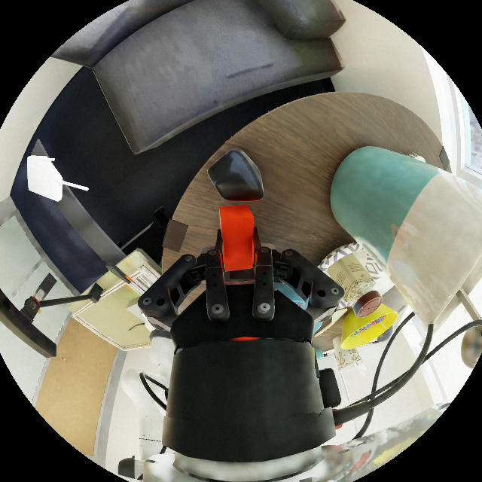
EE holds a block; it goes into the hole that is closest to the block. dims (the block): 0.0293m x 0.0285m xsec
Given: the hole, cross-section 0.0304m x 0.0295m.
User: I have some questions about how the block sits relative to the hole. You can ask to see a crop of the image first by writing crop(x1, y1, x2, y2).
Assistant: crop(180, 200, 290, 310)
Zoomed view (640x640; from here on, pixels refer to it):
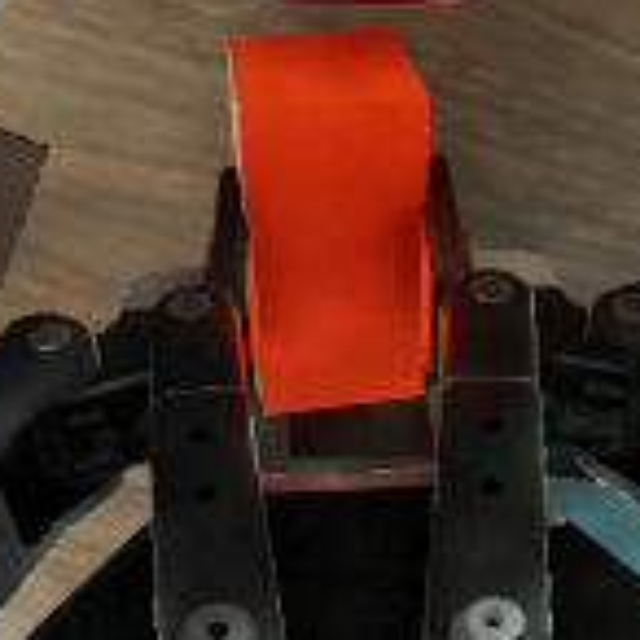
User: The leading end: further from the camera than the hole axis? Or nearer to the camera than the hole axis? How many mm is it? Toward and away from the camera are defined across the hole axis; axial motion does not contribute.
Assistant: Further, 0.8 mm
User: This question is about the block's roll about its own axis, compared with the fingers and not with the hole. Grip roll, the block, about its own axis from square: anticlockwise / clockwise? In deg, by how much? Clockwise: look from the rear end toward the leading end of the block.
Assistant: Anticlockwise, 7 degrees
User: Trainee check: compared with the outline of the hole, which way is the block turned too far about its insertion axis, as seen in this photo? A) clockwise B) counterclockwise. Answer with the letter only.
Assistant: B
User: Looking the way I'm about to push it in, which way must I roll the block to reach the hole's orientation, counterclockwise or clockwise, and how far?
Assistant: Clockwise, 7°.
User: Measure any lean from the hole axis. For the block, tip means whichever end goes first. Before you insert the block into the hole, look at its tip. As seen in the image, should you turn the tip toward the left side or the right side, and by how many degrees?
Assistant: The left side, 3 degrees
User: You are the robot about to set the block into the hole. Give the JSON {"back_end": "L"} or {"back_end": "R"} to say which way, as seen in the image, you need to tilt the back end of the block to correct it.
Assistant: {"back_end": "R"}
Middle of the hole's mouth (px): (363, 402)
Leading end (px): (332, 356)
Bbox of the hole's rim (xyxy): [286, 352, 447, 458]
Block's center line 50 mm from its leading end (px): (323, 116)
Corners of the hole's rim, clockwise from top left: (287, 352), (431, 352), (447, 457), (286, 458)
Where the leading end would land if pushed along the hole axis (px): (330, 398)
